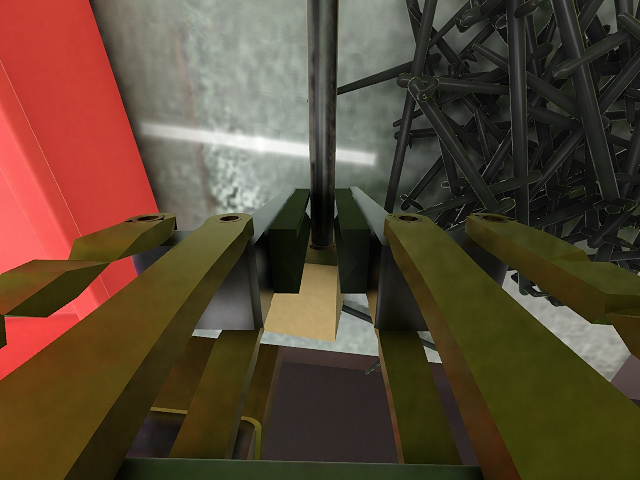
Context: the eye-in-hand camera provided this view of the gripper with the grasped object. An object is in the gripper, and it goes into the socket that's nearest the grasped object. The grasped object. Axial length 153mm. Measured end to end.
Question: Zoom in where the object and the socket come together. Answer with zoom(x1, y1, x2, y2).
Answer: zoom(270, 170, 380, 280)
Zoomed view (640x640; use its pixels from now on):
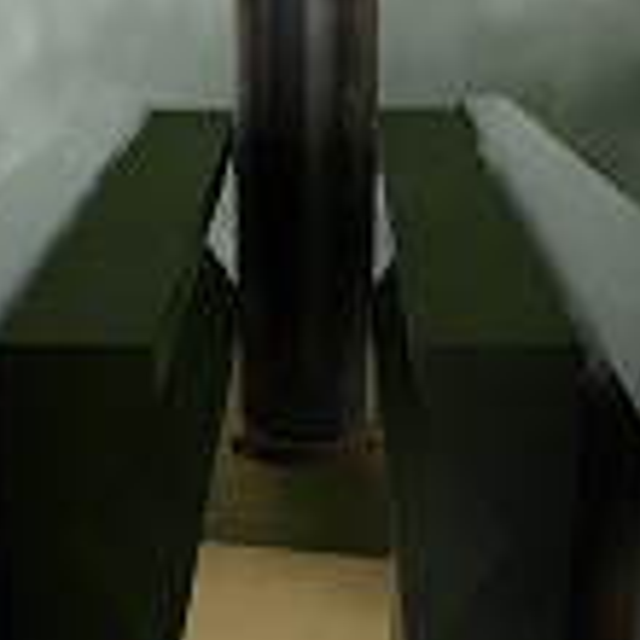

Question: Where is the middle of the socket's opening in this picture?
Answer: x=303, y=444

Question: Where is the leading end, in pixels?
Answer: x=305, y=431

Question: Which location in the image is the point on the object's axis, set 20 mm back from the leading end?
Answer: x=305, y=229

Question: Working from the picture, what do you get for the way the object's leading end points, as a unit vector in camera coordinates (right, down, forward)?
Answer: [0.00, 0.91, 0.41]

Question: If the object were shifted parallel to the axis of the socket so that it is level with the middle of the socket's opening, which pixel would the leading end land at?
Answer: x=304, y=450

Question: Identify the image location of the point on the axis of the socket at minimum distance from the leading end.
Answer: x=303, y=425

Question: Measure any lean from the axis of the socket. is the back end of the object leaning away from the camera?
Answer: no

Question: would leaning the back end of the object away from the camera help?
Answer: yes
